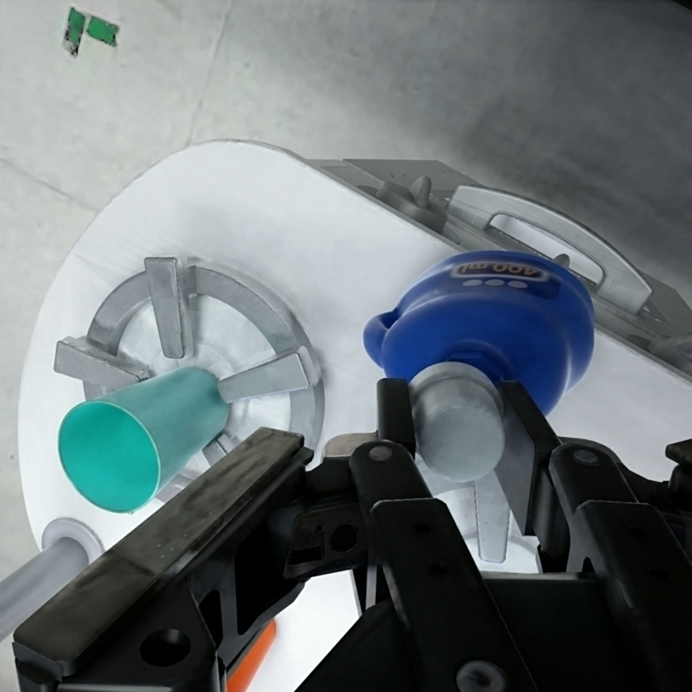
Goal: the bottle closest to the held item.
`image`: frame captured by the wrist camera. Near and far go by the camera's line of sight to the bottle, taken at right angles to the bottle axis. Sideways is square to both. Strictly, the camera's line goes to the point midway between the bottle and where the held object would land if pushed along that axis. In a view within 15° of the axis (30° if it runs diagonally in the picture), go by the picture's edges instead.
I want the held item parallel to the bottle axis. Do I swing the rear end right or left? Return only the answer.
left
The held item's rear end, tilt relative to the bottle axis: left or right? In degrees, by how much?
right, 14 degrees
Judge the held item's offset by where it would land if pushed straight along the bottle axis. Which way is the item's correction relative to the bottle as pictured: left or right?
Right
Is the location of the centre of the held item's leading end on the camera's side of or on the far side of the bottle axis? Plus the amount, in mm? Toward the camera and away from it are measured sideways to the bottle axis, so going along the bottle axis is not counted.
far side, 1 mm
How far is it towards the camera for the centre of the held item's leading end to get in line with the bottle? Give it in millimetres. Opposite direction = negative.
+1
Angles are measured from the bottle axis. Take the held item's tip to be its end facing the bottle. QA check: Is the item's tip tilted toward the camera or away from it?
The tip is tilted 8° away from the camera.
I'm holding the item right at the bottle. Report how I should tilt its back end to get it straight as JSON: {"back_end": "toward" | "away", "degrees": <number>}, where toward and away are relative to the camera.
{"back_end": "away", "degrees": 8}
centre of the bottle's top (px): (465, 391)
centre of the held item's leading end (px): (449, 408)
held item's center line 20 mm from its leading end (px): (459, 437)
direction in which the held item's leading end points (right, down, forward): [0.04, -0.24, 0.97]
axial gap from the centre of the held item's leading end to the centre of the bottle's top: 13 mm
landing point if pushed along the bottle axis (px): (457, 392)
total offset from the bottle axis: 2 mm
